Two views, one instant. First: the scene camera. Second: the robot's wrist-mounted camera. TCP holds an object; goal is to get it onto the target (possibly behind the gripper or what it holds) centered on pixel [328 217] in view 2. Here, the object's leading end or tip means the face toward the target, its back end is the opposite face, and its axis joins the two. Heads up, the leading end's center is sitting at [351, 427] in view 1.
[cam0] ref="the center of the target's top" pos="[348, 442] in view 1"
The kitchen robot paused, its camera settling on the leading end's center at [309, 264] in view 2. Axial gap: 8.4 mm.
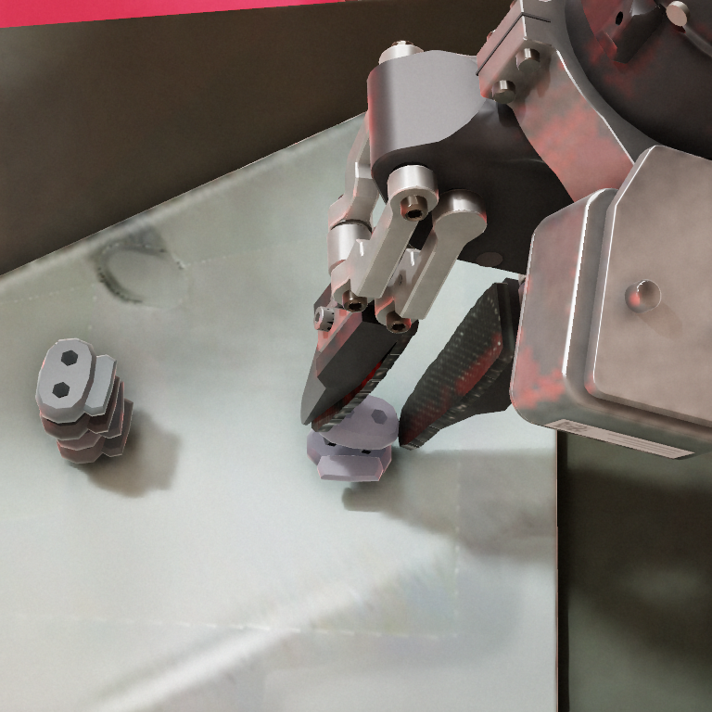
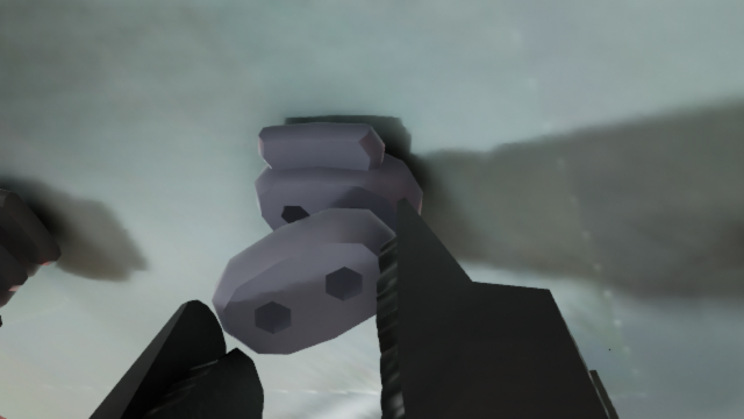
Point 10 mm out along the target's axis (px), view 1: [348, 425]
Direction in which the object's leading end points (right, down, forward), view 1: [-0.41, 0.49, 0.77]
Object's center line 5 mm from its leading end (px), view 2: [308, 289]
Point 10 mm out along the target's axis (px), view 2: [300, 276]
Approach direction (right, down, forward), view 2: [0.28, -0.68, 0.67]
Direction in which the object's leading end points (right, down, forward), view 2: [-0.06, -0.50, 0.87]
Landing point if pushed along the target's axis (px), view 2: [331, 215]
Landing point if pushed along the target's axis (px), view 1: [351, 441]
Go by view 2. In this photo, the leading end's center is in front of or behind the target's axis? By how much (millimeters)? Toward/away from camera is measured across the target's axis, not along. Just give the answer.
In front, 1 mm
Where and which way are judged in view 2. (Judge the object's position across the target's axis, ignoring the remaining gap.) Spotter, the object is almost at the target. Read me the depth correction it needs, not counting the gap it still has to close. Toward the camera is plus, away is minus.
-1 mm
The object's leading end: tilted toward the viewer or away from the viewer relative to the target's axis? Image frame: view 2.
Away
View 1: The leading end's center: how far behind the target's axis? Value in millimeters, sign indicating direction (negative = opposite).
0
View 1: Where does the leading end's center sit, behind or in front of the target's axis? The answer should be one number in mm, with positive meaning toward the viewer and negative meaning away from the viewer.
0
